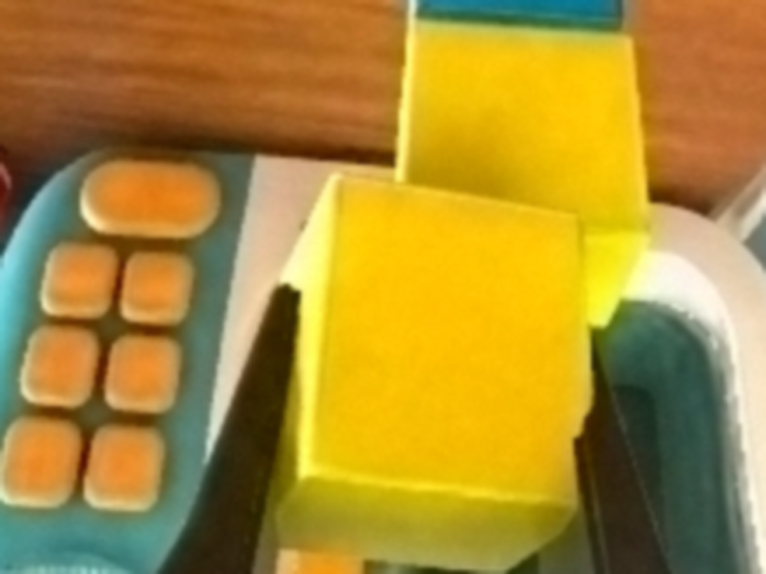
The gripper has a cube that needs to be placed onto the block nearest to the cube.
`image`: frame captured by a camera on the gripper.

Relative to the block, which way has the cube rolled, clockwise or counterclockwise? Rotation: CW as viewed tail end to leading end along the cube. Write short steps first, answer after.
Across its leading end, its midline runs from (304, 224) to (542, 262)
Matched to the block, that would run from (302, 235) to (549, 252)
So it's rolled about 12° clockwise
So: Clockwise
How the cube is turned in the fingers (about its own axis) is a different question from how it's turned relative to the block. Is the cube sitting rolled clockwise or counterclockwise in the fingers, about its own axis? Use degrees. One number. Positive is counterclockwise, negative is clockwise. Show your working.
Across its leading end, its midline runs from (304, 224) to (542, 262)
Square in the fingers, that would run from (302, 234) to (548, 252)
So it's rolled about 12° clockwise
So: -12
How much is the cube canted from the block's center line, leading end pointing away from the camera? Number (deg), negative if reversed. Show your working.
Leading end at (425, 243)
20 mm back along its center line: (417, 429)
If it were straight, that would be at (417, 428)
The difference has a component of 0.6 px farther from the camera
At about 3.14 px/mm, that's 0.6 / 3.14 = 0.2 mm
Its tail end leans asin(0.2 / 20) = 1° that way, so its leading end points closer to the camera
So: -1
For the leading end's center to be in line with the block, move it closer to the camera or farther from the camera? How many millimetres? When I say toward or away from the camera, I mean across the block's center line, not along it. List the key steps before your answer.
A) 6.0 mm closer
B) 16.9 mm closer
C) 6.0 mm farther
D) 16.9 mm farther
Leading end at (425, 243), block at (512, 278)
Gap along the axis ≈ 3.3 mm
Pushed straight on, it lands at (427, 216)
Its miss has a component of 59.6 px closer to the camera
Scale that way ≈ 3.52 px/mm
Offset = 59.6 / 3.52 = 16.9 mm
So: D
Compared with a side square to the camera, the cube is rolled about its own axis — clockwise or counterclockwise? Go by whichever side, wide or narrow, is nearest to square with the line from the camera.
Clockwise
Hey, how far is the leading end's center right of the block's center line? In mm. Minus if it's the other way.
-10.6
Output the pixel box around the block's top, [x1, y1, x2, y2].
[386, 219, 654, 330]
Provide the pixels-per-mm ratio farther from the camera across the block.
3.3
